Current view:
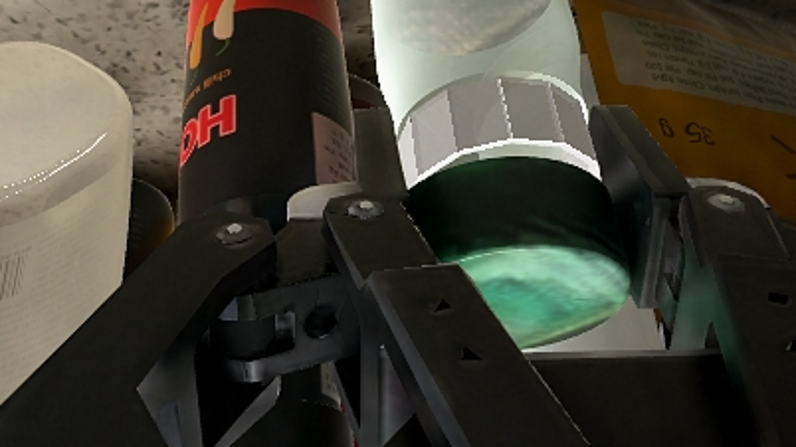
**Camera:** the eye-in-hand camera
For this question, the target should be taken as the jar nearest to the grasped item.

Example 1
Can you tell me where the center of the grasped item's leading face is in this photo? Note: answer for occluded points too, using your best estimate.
(498, 219)
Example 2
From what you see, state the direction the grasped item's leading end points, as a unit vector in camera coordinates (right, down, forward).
[-0.03, -0.78, 0.62]
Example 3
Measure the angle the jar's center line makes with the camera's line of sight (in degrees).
58
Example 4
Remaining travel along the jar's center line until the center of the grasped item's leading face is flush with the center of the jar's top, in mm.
2.8 mm
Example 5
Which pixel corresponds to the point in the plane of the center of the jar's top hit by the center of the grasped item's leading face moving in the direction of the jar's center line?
(495, 206)
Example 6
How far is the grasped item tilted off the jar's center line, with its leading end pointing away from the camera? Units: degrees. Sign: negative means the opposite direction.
0
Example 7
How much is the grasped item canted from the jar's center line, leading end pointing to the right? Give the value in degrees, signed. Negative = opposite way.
+2
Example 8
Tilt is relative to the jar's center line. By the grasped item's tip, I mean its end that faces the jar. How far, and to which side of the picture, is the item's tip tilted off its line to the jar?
2° to the right
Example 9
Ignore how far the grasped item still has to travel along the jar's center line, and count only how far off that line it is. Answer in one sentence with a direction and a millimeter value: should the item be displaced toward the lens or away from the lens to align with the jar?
It should be displaced 2.6 mm toward the lens.
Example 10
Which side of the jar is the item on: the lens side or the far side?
the far side
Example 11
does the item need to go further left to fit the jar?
no
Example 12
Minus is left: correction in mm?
1.8 mm
